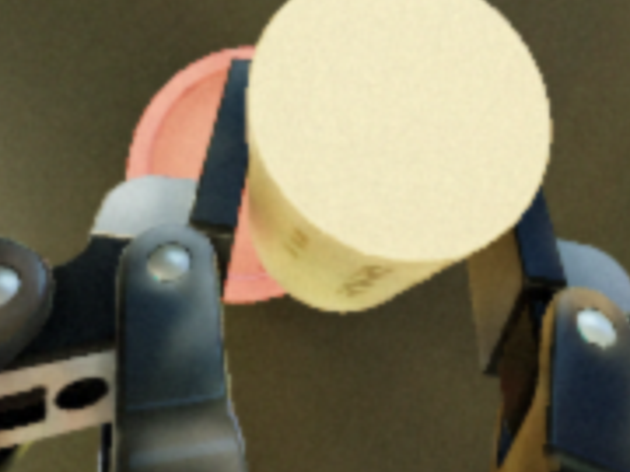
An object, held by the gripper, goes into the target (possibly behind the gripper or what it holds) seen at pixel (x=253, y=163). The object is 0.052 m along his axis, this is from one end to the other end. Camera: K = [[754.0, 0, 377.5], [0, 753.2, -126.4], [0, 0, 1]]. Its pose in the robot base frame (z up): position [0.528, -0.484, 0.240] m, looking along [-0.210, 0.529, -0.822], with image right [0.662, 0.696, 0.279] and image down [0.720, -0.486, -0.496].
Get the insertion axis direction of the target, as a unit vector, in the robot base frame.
[0.00, 0.00, -1.00]
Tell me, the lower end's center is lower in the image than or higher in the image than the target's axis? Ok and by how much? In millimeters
10.9 mm lower
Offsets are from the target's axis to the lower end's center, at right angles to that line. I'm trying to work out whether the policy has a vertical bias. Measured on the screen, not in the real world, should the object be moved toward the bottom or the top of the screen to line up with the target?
Top
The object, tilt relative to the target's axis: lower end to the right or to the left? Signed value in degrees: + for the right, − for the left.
4
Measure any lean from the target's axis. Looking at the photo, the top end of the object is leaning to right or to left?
left
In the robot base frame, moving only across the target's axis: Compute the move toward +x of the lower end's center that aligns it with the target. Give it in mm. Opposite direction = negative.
-18.4
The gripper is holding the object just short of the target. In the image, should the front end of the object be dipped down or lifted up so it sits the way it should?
up
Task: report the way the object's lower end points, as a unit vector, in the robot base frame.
[0.17, -0.07, -0.98]
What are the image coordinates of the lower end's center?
(341, 205)
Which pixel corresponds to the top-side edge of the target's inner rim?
(261, 63)
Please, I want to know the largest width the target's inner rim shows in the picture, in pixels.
216
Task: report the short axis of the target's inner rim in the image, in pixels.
201
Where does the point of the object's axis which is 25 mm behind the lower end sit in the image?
(367, 160)
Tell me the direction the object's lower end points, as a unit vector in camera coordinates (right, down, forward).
[-0.22, 0.64, 0.73]
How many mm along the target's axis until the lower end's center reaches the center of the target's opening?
Hard to tell from nearly end-on: about 7 to 27 mm. A side view would help.
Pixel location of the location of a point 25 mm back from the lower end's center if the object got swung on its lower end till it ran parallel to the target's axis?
(376, 186)
